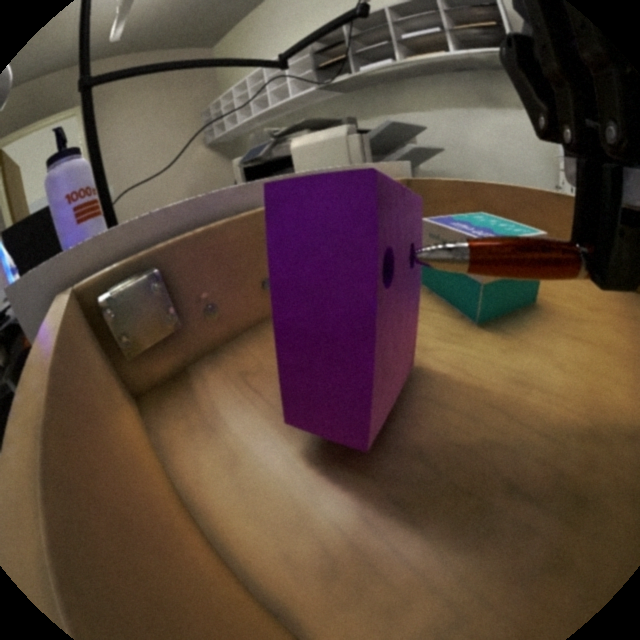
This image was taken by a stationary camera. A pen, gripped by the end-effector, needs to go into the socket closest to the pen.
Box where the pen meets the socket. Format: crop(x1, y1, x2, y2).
crop(350, 160, 560, 370)
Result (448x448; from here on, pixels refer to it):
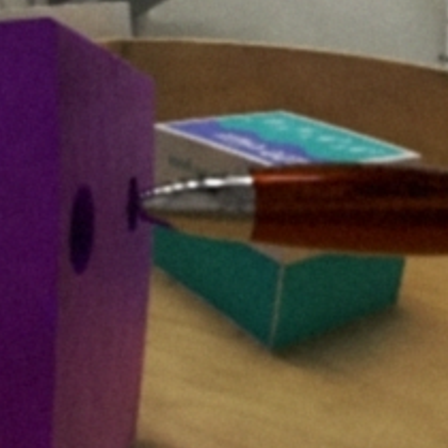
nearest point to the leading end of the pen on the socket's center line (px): (133, 234)
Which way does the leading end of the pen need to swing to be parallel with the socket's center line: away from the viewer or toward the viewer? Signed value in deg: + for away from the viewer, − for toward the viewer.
13
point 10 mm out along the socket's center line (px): (155, 236)
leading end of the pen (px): (138, 205)
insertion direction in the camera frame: [-0.87, -0.14, 0.48]
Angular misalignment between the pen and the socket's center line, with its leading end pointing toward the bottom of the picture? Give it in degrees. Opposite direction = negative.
5
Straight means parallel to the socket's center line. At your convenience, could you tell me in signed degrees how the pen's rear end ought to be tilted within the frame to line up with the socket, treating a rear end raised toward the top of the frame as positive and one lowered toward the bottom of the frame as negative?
-5°
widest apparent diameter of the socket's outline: 91 px
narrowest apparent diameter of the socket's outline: 24 px
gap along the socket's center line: 7.0 mm
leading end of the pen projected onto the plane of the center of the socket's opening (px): (88, 202)
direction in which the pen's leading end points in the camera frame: [-0.96, 0.00, 0.29]
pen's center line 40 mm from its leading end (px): (404, 211)
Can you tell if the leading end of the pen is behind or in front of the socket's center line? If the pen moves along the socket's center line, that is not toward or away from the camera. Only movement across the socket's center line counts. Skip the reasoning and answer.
behind
